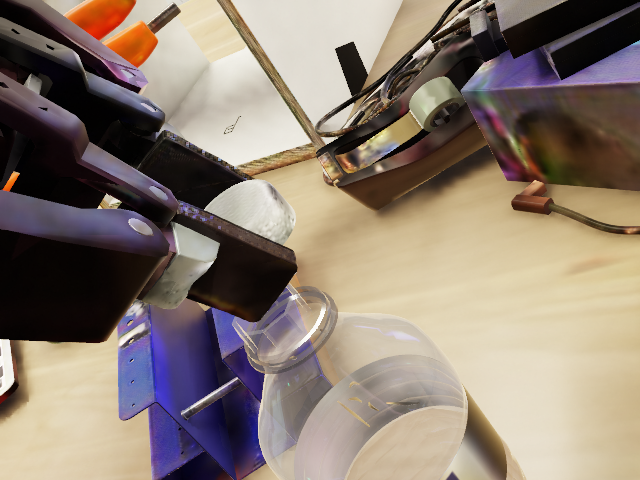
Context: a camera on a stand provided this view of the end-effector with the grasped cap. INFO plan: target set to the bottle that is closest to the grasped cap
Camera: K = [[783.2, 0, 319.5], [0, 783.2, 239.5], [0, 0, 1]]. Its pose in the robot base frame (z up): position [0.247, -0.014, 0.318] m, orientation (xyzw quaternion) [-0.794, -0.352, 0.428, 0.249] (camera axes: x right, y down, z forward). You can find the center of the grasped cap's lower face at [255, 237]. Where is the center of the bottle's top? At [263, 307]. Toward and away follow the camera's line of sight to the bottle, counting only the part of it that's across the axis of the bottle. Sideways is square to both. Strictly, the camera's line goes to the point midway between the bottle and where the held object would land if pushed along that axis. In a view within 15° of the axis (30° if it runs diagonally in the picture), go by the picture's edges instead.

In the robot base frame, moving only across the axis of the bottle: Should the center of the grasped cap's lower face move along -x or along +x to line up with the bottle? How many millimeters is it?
+x, 8.0 mm

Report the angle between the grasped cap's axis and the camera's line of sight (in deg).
58.2 degrees

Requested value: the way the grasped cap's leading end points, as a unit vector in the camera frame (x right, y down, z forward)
[0.48, 0.66, 0.57]

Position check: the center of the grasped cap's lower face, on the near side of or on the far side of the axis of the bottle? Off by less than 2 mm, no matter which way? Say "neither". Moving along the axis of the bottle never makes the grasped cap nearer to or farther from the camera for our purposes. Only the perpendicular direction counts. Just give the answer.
Far side

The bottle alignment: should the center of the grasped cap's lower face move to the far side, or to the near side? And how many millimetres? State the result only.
Near side, 8.0 mm

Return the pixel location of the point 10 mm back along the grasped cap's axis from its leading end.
[235, 212]

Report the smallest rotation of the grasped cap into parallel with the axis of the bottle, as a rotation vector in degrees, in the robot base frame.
[0, -4, 0]

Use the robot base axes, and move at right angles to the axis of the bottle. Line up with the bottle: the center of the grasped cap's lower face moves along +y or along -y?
-y

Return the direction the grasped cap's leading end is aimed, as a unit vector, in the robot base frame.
[-0.07, 0.01, -1.00]

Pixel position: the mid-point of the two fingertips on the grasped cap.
[266, 253]

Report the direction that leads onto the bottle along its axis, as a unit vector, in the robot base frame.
[0.00, 0.00, -1.00]

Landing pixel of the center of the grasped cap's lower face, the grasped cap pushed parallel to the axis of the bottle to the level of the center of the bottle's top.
[283, 272]

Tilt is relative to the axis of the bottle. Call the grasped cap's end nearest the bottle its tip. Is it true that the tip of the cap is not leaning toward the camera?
Yes

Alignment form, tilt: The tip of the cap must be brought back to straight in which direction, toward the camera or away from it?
The tip must be brought back 4.2° toward the camera.
